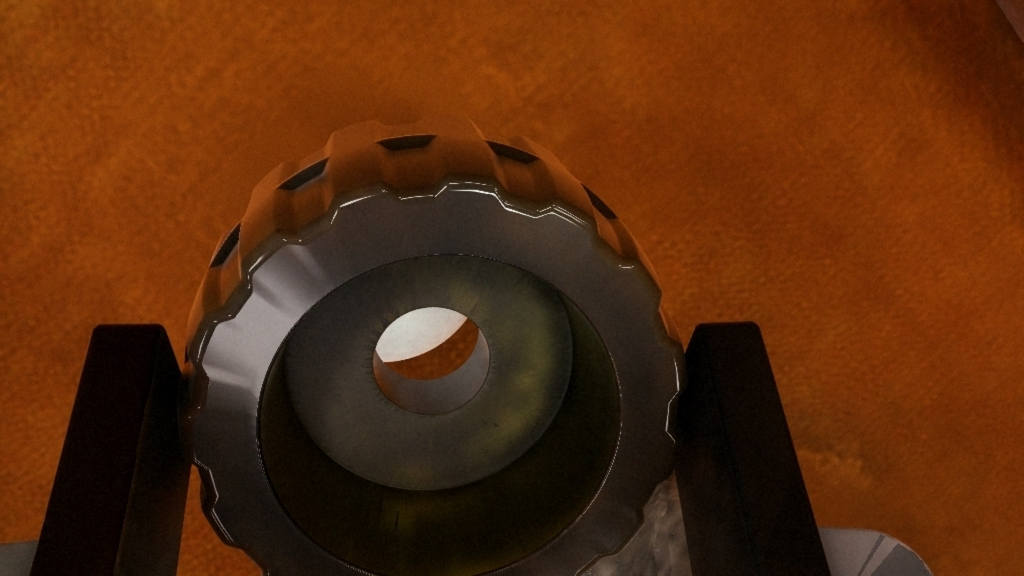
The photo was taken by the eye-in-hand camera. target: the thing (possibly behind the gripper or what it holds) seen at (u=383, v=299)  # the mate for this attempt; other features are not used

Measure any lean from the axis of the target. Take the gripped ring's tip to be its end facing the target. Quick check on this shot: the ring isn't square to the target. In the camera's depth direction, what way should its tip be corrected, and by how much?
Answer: Toward the camera, 5°
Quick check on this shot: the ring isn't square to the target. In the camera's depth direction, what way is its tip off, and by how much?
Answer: Away from the camera, 5°
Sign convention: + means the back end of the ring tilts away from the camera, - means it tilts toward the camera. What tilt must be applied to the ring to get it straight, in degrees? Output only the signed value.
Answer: +5
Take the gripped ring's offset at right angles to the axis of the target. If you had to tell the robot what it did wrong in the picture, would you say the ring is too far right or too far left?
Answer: I'd say it's too far right.
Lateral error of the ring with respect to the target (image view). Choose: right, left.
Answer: Right
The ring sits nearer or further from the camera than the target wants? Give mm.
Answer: Nearer, 3 mm.
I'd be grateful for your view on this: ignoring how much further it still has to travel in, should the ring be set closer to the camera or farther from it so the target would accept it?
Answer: farther
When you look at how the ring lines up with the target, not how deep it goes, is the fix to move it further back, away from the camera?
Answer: Yes
